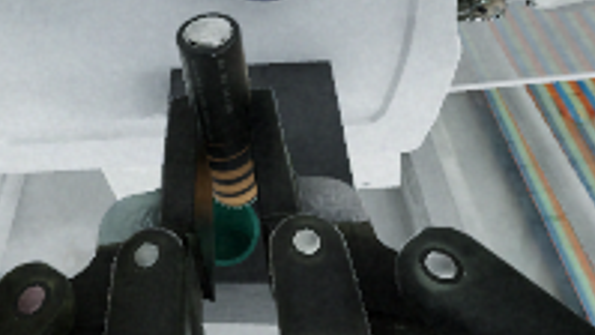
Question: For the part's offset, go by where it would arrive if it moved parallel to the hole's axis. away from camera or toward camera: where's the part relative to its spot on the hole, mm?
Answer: toward camera, 4.4 mm

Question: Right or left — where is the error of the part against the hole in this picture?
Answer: Right

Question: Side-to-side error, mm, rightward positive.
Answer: 5.7 mm

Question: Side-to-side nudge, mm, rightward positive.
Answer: -5.7 mm

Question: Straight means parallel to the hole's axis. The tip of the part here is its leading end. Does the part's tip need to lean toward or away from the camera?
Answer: It needs to lean away from the camera.
